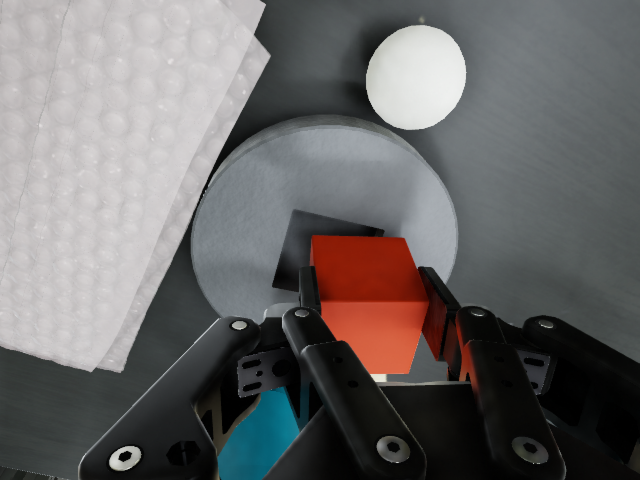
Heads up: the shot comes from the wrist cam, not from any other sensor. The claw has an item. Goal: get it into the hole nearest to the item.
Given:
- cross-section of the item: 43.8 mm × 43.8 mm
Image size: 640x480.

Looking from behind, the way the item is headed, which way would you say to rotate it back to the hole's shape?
Clockwise.

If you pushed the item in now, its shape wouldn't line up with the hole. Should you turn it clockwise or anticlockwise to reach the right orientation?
Turn it clockwise.

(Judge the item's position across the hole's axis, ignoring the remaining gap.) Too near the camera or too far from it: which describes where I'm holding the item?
Too far from it.

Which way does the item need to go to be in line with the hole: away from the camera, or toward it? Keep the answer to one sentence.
It needs to go toward the camera.

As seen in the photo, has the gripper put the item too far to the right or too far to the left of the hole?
It has put it too far to the right.

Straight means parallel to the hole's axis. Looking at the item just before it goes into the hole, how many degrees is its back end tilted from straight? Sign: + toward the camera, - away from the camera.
-5.5°

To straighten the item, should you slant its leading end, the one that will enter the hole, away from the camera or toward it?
away

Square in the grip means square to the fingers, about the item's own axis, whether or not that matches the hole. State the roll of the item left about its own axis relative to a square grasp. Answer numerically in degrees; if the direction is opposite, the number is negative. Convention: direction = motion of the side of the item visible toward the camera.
-1.1
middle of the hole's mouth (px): (326, 259)
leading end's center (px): (353, 272)
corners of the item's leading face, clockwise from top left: (311, 234), (405, 236), (389, 304), (306, 303)
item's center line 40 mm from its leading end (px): (365, 333)
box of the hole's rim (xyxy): [271, 208, 385, 303]
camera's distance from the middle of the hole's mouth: 20.2 cm
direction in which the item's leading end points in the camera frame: [-0.06, -0.57, 0.82]
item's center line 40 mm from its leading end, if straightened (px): (365, 327)
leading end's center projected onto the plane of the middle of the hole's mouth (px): (352, 266)
